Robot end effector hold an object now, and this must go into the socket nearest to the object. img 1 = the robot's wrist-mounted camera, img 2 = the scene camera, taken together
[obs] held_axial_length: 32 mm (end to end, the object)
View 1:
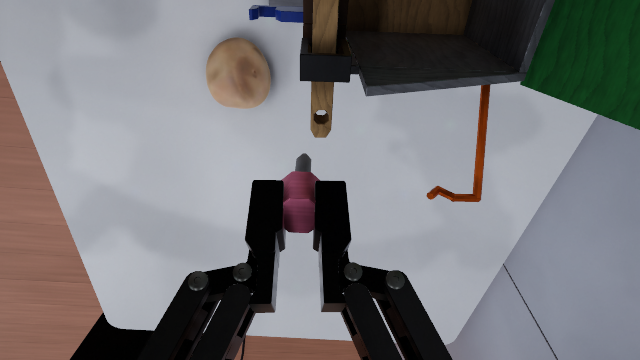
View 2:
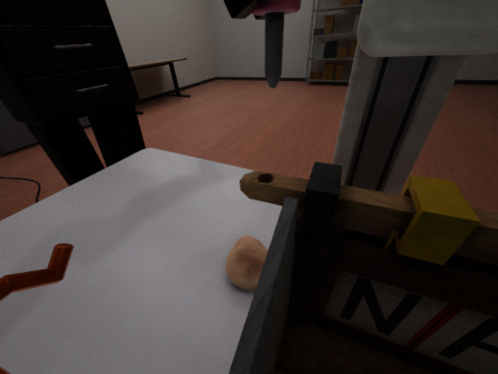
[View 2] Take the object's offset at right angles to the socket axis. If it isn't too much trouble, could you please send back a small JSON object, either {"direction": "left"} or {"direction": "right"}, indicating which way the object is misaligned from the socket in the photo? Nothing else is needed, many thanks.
{"direction": "right"}
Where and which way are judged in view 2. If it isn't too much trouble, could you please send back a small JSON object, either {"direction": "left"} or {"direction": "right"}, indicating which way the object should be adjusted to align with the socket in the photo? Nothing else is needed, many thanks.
{"direction": "left"}
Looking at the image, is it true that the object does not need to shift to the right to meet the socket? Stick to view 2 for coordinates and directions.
Yes
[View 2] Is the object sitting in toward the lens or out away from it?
out
